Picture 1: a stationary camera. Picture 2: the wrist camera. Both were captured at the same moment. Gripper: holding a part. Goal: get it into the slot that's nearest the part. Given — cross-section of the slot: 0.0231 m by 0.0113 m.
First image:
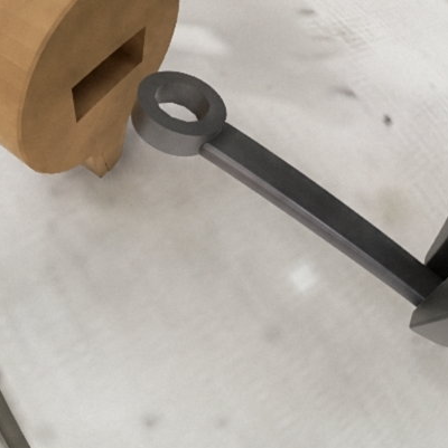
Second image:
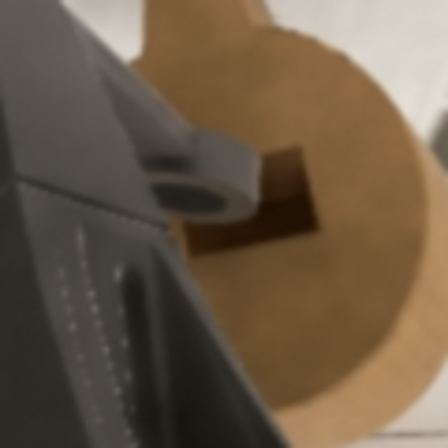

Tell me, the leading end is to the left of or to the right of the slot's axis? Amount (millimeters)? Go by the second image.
1 mm right
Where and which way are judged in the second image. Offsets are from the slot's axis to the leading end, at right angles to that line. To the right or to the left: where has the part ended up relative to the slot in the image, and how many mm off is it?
To the right, 1 mm
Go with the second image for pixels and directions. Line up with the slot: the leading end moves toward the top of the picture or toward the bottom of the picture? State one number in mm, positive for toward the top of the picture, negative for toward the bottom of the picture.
2
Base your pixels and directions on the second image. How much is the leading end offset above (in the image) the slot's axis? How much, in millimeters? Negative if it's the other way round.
-2
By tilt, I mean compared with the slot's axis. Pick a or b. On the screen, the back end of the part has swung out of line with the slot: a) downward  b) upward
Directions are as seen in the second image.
b
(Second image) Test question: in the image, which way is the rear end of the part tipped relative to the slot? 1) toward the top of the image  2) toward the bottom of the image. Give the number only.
1
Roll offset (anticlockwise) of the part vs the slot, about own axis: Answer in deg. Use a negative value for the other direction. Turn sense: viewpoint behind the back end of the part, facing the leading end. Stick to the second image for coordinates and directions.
-13
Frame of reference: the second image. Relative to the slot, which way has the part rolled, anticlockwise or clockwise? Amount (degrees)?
13° clockwise
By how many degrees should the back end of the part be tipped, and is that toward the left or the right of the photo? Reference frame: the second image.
2°, toward the right.
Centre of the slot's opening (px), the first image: (111, 72)
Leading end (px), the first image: (141, 88)
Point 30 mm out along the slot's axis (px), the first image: (233, 147)
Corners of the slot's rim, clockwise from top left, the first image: (71, 88), (145, 25), (142, 61), (76, 123)
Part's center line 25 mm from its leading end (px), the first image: (250, 156)
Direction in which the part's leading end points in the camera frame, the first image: [-0.83, -0.55, 0.06]
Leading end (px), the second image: (212, 200)
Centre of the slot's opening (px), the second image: (224, 206)
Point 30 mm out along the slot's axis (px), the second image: (135, 127)
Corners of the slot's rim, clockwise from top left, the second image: (137, 183), (301, 145), (319, 231), (149, 266)
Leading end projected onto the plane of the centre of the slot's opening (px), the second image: (236, 221)
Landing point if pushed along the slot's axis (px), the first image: (107, 68)
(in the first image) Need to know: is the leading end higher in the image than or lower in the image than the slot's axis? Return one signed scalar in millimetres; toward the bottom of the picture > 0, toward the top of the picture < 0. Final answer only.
0
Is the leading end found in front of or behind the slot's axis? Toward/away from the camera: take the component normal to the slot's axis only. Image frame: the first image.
In front
